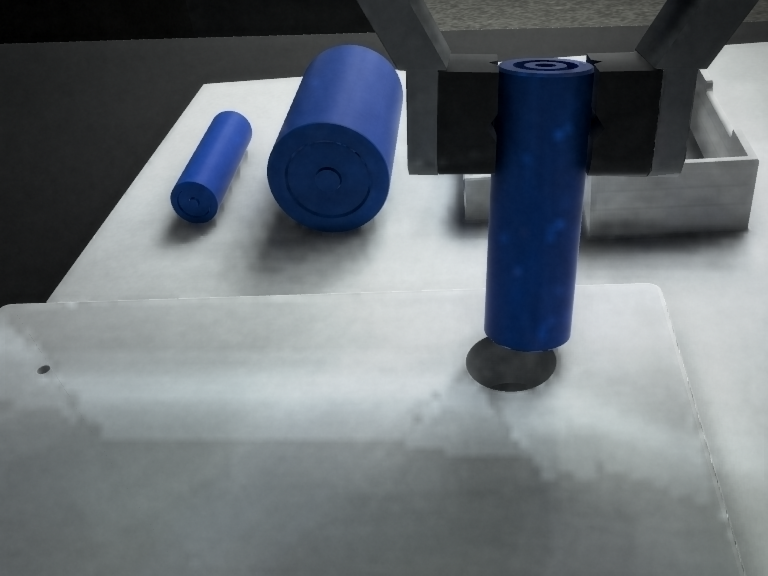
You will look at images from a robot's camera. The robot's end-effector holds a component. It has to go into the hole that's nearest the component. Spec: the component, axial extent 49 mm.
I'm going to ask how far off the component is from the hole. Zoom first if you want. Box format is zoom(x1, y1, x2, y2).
zoom(310, 30, 760, 480)
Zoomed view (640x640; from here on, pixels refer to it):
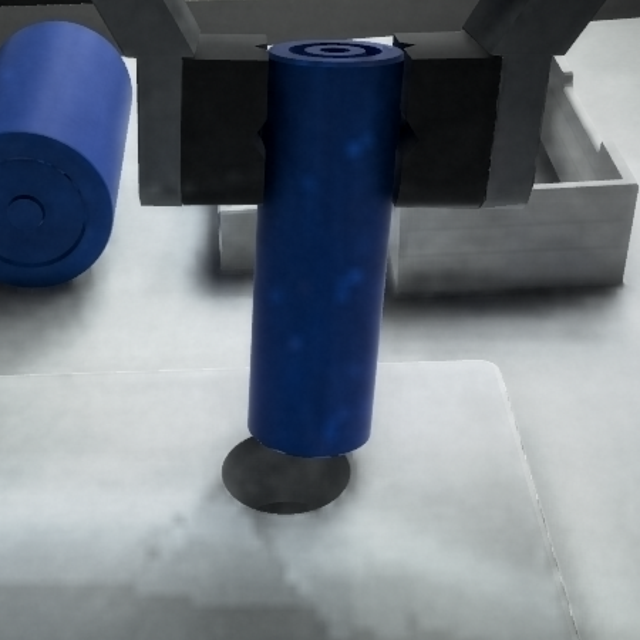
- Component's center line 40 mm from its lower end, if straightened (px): (303, 154)
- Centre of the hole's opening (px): (285, 469)
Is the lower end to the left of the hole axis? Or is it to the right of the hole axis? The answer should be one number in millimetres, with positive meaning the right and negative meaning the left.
3.1
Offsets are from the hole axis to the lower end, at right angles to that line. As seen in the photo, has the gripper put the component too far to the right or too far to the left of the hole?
It has put it too far to the right.
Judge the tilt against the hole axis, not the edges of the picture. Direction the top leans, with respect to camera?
Away from the camera.
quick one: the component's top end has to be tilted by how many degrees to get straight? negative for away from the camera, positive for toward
+12°
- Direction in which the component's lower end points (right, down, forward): [0.01, 0.91, 0.42]
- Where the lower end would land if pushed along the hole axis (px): (308, 457)
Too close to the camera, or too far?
Too far.
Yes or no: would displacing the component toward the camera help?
Yes
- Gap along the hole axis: 4.9 mm
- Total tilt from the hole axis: 12°
